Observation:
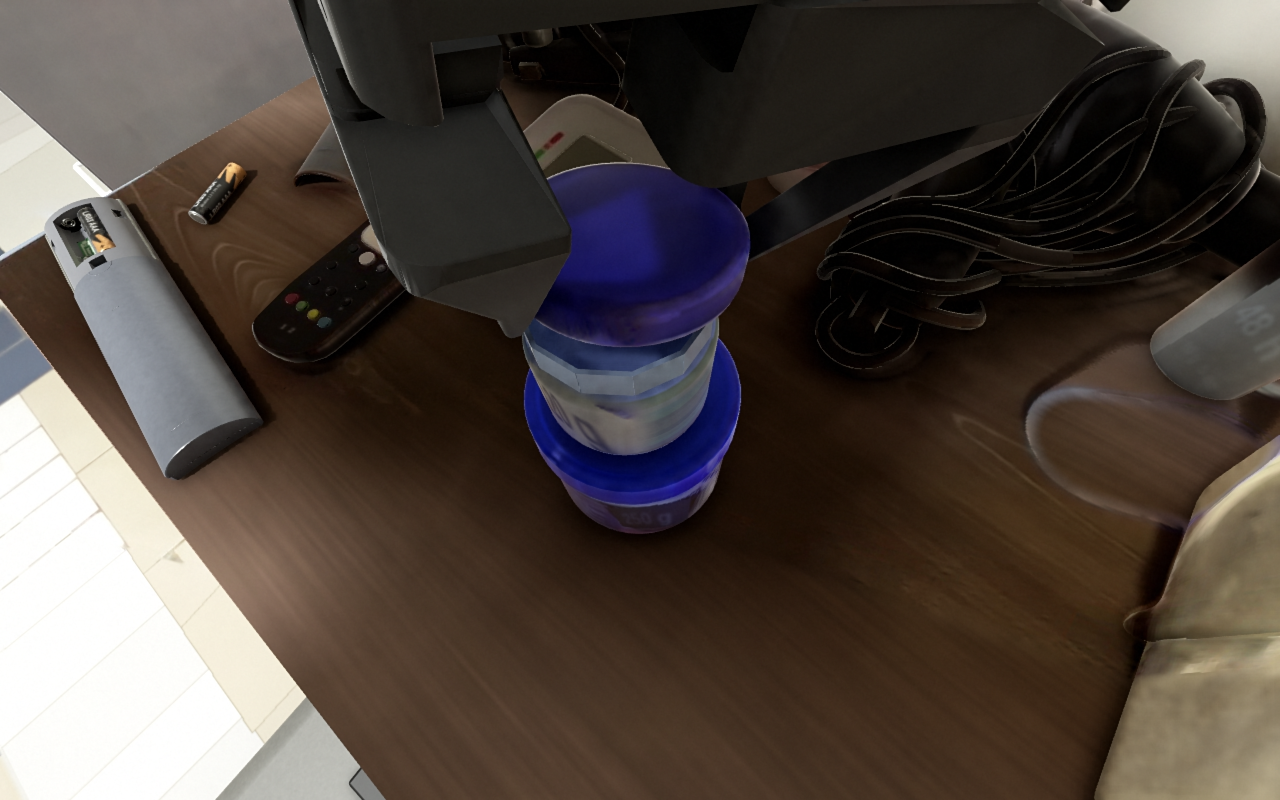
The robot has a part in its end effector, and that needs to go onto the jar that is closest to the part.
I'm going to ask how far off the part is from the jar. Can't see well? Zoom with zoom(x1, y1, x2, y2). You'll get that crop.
zoom(390, 50, 740, 400)
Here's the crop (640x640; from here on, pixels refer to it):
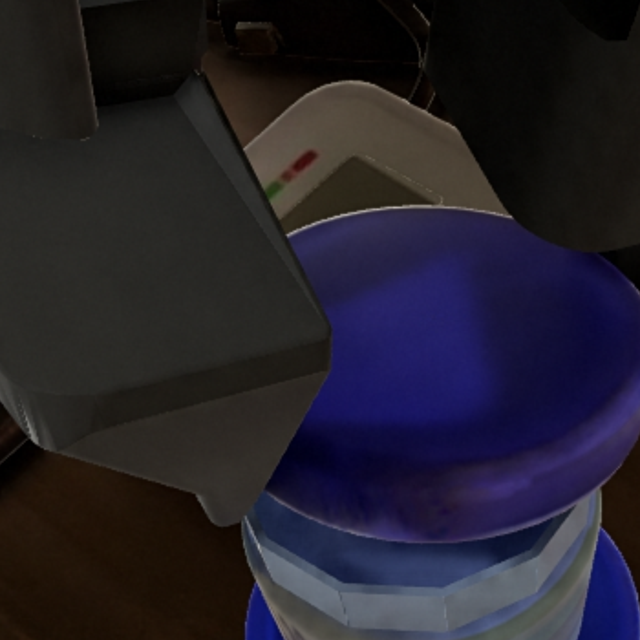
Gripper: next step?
Tilt the part's tail end 6° to the left and 10° toward the viewer, pivoting on its lower end. Move the part 3 mm to the left and 1 mm toward the viewer. Then push it straight on.
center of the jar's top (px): (411, 437)
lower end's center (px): (427, 399)
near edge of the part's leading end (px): (451, 552)
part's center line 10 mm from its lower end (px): (430, 338)
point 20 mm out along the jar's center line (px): (398, 337)
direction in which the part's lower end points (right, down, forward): [-0.05, 0.61, 0.79]
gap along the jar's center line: 6 mm
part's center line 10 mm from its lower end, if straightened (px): (422, 348)
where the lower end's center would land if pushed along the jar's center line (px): (430, 429)
